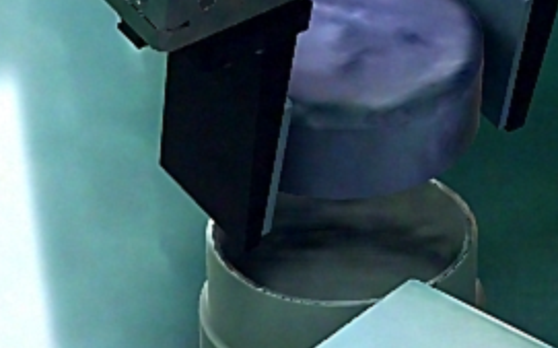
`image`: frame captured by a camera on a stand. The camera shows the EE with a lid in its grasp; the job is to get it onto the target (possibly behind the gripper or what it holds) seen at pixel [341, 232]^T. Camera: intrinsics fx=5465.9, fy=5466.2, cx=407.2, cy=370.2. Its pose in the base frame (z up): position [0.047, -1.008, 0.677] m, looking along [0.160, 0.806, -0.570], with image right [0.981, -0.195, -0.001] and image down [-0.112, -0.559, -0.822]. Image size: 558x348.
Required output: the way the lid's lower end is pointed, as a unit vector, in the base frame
[-0.03, 0.07, -1.00]
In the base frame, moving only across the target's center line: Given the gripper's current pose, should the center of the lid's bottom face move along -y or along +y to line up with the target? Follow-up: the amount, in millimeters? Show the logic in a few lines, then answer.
Move right ≈ 1.5 mm, along [0.98, -0.18, 0.00]
Move farther from the camera ≈ -2.8 mm, along [0.18, 0.98, 0.00]
y: 1.5 × -0.18 + -2.8 × 0.98 = -3.0 mm
Answer: -y, 3.0 mm
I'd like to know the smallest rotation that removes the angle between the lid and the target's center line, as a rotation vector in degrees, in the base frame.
[-4, -2, 0]
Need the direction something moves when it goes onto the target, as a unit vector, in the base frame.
[0.00, 0.00, -1.00]
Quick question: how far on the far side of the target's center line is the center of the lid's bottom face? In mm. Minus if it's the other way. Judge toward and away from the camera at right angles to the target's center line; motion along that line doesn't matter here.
2.8
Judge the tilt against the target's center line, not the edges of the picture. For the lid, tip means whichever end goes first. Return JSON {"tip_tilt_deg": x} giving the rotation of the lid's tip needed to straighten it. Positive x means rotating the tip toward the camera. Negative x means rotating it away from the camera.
{"tip_tilt_deg": 4}
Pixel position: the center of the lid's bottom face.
(333, 111)
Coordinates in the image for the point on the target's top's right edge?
(478, 231)
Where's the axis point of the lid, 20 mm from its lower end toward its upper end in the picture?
(336, 33)
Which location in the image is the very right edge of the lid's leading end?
(480, 114)
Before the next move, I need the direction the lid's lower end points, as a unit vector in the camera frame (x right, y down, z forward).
[-0.04, 0.78, 0.62]
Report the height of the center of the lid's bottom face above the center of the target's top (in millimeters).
28.8 mm
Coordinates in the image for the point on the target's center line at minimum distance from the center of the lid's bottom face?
(340, 118)
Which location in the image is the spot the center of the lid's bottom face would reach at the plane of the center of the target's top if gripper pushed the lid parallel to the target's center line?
(334, 225)
